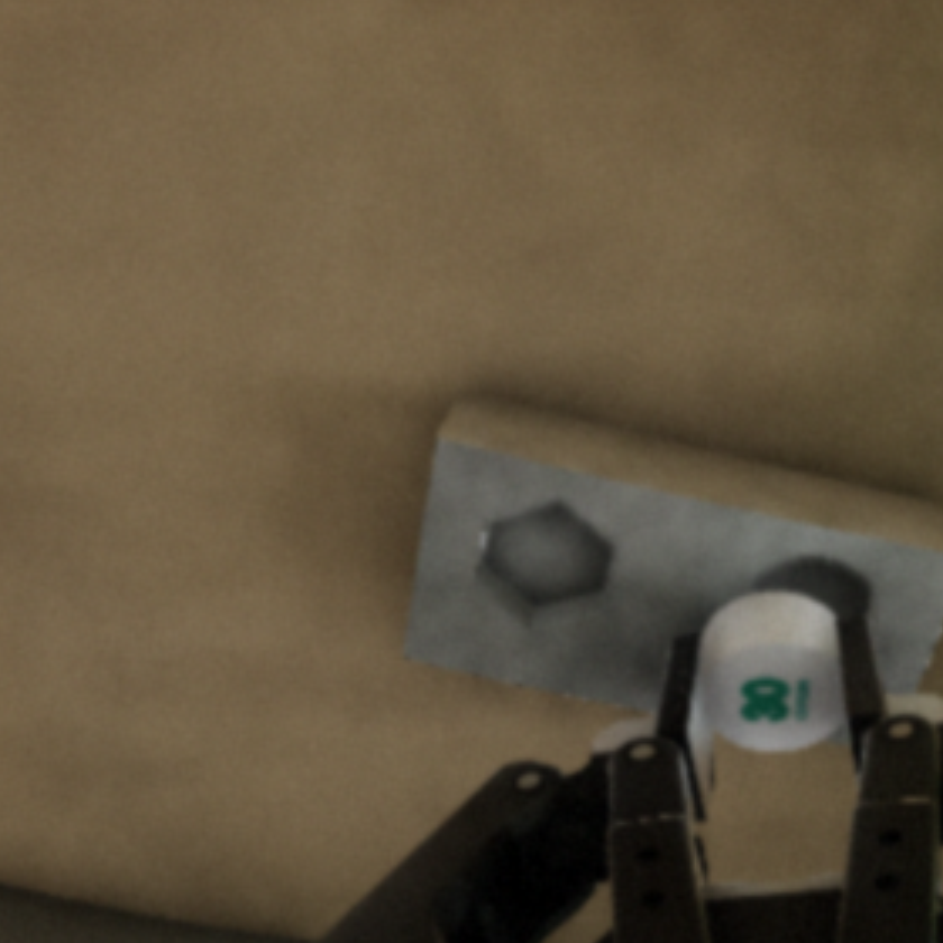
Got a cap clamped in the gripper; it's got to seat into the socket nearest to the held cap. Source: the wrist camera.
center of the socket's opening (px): (805, 621)
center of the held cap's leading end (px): (773, 649)
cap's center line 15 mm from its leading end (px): (776, 697)
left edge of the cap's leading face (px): (702, 660)
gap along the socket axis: 5 mm
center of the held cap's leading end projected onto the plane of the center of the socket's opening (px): (770, 636)
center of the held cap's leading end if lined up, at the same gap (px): (809, 634)
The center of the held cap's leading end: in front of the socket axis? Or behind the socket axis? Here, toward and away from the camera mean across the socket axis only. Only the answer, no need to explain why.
behind
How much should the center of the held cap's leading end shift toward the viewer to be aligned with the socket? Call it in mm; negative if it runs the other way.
2
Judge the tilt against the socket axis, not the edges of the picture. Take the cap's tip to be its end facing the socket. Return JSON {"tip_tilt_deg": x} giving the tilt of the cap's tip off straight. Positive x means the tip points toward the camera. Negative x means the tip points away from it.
{"tip_tilt_deg": 6}
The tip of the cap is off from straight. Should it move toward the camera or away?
away
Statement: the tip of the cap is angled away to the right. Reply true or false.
true
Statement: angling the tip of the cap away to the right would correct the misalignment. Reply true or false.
false
